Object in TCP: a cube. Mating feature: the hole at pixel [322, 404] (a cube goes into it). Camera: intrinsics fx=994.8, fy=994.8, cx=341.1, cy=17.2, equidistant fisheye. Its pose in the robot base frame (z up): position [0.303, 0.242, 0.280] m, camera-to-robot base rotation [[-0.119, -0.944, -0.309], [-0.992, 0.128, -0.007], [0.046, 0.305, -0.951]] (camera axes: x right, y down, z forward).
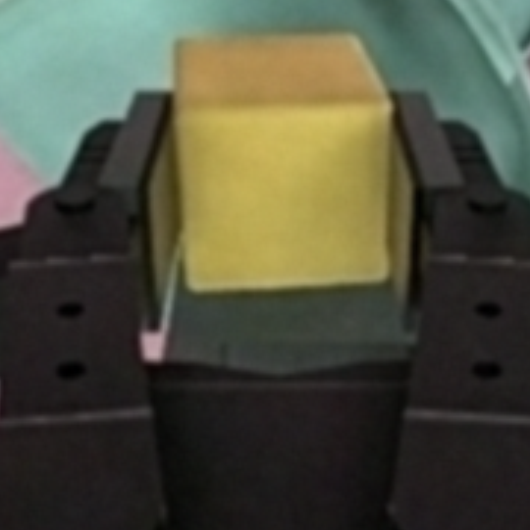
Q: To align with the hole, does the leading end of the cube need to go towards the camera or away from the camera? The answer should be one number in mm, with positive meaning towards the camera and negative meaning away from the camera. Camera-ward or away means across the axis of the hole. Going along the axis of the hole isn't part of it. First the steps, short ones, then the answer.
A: Leading end at (278, 238), hole at (322, 404)
Gap along the axis ≈ 19.2 mm
Pushed straight in, it lands at (279, 329)
Its miss has a component of 74.2 px away from the camera
Scale that way ≈ 3.53 px/mm
Offset = 74.2 / 3.53 = 21.0 mm
Answer: 21.0

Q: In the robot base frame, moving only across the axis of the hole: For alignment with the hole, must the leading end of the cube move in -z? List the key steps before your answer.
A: Move right ≈ 7.5 mm, along [-0.14, -0.99, 0.01]
Move away from the camera ≈ -21.0 mm, along [0.00, -0.01, -1.00]
z: 7.5 × 0.01 + -21.0 × -1.0 = 21.1 mm
Answer: no

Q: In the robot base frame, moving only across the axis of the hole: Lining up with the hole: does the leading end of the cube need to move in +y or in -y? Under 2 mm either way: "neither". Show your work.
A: Move right ≈ 7.5 mm, along [-0.14, -0.99, 0.01]
Move away from the camera ≈ -21.0 mm, along [0.00, -0.01, -1.00]
y: 7.5 × -0.99 + -21.0 × -0.01 = -7.2 mm
Answer: -y

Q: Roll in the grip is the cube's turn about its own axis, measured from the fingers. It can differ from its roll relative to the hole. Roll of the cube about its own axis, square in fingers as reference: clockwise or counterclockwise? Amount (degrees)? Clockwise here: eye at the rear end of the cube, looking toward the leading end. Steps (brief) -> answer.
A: Across its leading end, its midline runs from (184, 243) to (371, 233)
Square in the fingers, that would run from (185, 238) to (372, 238)
So it's rolled about 6° counterclockwise
Answer: counterclockwise, 6°

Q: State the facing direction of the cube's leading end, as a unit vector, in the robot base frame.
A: [-0.99, 0.14, 0.00]

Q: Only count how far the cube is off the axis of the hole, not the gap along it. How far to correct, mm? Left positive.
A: -7.5 mm

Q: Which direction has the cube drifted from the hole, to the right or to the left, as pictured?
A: It has drifted to the left.

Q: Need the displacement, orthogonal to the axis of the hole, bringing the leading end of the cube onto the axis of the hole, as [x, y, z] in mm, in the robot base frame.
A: [-1.0, -7.1, 21.1]

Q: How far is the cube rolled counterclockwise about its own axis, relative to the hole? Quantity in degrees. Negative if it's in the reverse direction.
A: 6

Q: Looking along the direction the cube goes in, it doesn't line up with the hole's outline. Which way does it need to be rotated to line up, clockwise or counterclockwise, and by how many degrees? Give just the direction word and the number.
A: clockwise 6

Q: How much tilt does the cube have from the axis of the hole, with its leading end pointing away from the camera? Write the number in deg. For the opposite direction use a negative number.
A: 0

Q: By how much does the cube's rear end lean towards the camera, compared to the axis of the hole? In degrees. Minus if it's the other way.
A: 0

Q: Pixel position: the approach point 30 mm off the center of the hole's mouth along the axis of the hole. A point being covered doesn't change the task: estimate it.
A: (325, 248)

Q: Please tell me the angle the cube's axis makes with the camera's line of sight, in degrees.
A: 60°

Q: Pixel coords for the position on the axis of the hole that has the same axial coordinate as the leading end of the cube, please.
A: (324, 308)

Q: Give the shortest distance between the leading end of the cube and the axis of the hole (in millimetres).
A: 22.3 mm
